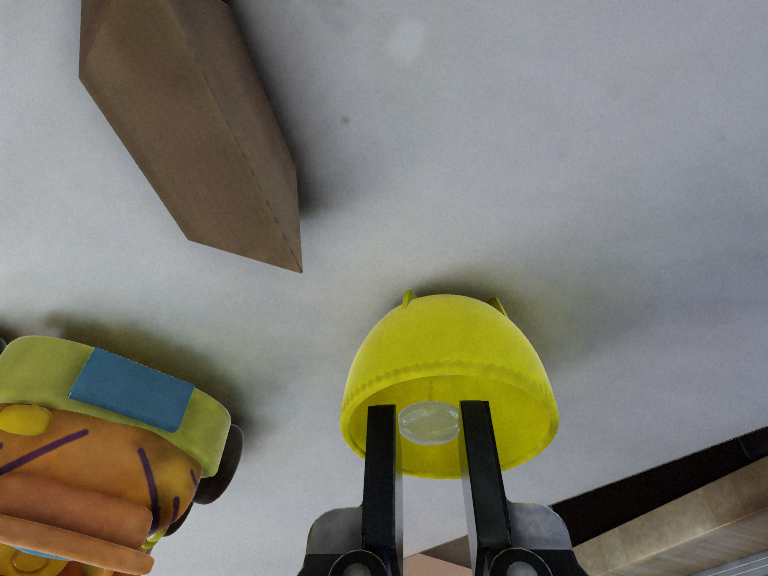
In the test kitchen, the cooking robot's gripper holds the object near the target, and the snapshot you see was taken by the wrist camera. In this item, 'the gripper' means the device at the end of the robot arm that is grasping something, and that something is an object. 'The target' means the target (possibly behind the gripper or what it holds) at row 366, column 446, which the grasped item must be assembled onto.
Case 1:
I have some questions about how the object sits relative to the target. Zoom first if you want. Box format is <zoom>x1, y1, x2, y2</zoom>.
<zoom>350, 310, 510, 470</zoom>
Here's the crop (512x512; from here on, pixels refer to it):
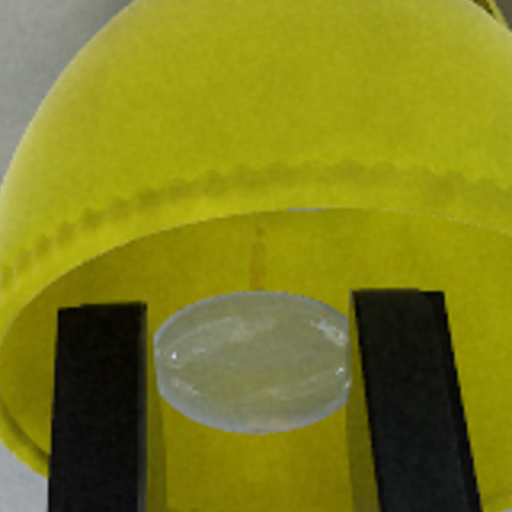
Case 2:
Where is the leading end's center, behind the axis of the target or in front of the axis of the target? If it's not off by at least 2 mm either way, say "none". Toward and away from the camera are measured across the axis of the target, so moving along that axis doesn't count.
in front
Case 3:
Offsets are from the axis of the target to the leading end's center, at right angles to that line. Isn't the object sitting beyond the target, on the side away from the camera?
No
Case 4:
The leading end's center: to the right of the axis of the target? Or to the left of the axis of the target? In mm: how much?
5 mm left
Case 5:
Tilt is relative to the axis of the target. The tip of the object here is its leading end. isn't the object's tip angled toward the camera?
yes
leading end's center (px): (257, 332)
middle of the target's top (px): (308, 180)
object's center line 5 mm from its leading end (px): (259, 387)
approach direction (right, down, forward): [0.03, -0.71, 0.71]
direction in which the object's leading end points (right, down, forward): [0.02, -0.78, 0.63]
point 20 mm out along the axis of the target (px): (321, 366)
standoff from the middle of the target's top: 19 mm
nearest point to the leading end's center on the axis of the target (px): (321, 355)
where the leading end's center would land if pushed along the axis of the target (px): (249, 156)
